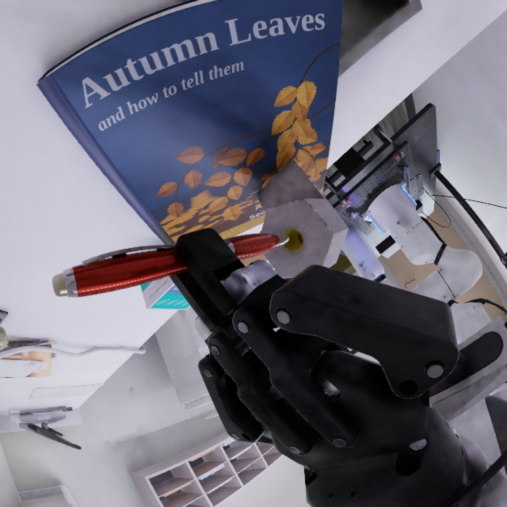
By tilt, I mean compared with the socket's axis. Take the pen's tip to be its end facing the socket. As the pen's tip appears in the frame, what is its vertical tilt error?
Tip tilted down

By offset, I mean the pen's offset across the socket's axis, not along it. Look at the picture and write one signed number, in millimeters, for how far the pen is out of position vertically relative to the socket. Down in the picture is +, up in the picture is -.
-2.2 mm

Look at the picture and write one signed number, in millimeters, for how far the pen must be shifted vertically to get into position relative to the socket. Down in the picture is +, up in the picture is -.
+2.2 mm

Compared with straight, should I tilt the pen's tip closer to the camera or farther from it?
Farther from the camera.

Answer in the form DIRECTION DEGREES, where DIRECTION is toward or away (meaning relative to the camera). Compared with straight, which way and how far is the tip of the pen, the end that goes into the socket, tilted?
toward 7

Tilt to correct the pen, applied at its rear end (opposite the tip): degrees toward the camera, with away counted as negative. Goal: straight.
7°

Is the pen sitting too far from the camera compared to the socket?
No

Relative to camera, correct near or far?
Far

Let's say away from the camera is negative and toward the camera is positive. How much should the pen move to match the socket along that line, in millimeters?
-2.9 mm
